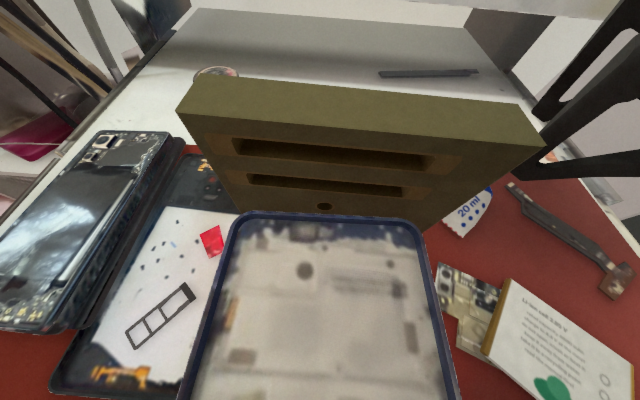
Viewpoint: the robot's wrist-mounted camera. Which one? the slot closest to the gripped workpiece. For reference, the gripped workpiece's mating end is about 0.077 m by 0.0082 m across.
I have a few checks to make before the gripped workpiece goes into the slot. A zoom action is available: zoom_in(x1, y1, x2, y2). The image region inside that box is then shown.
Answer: zoom_in(120, 10, 510, 400)
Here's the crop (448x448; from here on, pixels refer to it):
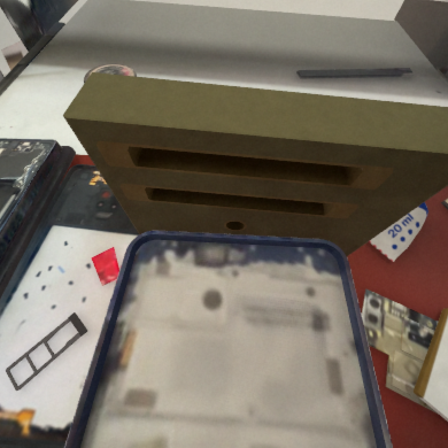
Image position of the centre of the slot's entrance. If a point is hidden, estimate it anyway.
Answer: (239, 202)
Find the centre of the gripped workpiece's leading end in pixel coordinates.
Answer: (237, 237)
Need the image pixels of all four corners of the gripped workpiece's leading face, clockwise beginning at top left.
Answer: (142, 227), (334, 237), (325, 247), (149, 237)
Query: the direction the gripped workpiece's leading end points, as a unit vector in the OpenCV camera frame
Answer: [0.05, -0.85, 0.53]
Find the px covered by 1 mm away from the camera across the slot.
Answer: 1.3
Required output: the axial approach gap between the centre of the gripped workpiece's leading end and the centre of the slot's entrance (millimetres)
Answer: 18
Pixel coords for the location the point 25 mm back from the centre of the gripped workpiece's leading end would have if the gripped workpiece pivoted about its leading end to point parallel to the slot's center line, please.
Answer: (233, 308)
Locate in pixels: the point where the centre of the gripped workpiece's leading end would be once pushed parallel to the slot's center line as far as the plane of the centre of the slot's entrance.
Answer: (239, 198)
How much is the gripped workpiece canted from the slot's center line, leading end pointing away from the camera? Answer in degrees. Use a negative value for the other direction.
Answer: 1
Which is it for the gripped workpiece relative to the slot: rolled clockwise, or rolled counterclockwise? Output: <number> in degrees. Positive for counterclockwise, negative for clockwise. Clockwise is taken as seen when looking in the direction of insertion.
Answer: 3
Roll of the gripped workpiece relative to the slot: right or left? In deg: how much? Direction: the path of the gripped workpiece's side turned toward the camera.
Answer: 3° left
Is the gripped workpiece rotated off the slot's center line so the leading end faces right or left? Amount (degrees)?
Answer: 1° left
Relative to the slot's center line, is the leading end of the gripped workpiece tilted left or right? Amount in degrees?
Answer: 1° left
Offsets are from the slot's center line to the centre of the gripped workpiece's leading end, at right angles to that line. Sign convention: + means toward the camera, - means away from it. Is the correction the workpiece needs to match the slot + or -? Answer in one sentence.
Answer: The correction is -.
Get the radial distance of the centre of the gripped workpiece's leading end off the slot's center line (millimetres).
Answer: 2
